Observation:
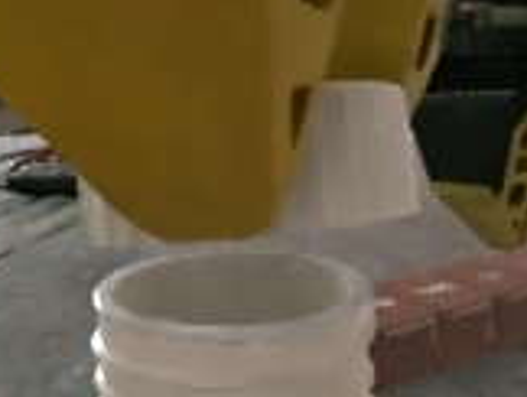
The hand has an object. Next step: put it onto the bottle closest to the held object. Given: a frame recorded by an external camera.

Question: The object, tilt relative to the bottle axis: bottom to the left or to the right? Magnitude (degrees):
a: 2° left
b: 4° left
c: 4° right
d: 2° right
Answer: c

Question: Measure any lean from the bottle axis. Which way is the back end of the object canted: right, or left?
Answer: It's canted left.

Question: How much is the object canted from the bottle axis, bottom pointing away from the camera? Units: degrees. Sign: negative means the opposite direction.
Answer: -9
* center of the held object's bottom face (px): [252, 223]
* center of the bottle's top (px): [232, 283]
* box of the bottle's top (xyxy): [94, 248, 373, 333]
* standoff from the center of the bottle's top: 7.7 mm
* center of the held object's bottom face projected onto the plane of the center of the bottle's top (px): [254, 283]
